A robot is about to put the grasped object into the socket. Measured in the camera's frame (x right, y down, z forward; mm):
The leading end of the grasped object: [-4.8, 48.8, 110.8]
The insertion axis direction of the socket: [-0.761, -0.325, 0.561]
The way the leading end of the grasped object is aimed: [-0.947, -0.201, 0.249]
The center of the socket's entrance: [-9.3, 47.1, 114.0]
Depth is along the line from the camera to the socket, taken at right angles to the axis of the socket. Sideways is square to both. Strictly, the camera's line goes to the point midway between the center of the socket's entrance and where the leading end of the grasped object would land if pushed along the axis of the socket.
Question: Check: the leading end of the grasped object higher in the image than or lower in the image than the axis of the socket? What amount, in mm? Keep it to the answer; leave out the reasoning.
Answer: 0.3 mm higher

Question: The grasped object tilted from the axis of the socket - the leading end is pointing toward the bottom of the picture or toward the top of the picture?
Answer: down

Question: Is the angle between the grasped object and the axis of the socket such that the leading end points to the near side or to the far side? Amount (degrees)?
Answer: 13° to the near side
